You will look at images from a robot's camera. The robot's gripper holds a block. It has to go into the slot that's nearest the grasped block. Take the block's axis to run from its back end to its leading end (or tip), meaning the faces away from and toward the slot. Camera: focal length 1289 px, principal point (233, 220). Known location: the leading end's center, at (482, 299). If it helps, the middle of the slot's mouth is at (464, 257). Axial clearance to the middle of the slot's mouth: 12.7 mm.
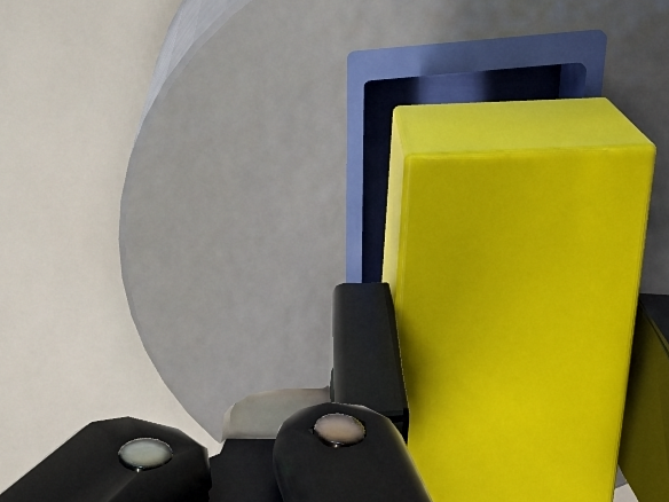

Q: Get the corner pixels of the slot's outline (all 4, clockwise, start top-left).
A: (363, 69), (587, 65), (552, 423), (359, 423)
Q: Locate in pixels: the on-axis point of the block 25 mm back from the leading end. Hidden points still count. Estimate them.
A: (507, 372)
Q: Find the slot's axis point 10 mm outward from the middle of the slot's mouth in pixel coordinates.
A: (472, 291)
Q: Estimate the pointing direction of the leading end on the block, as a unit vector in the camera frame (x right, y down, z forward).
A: [0.05, -0.31, 0.95]
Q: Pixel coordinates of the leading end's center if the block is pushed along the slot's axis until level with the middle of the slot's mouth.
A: (471, 256)
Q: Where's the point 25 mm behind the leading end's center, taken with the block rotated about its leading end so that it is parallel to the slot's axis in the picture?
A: (505, 403)
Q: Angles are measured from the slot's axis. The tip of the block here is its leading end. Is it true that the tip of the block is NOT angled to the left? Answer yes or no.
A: no
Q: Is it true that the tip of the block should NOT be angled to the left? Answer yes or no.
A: yes
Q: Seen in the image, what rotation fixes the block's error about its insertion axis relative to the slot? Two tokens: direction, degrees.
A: anticlockwise 3
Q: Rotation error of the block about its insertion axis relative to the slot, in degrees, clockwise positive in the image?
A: +3
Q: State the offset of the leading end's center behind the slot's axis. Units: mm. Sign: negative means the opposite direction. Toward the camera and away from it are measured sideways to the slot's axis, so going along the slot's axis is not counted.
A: 0
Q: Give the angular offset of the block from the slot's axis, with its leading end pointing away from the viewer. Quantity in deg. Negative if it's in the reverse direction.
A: +10
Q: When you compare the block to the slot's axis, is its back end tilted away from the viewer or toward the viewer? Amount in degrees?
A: toward, 10°
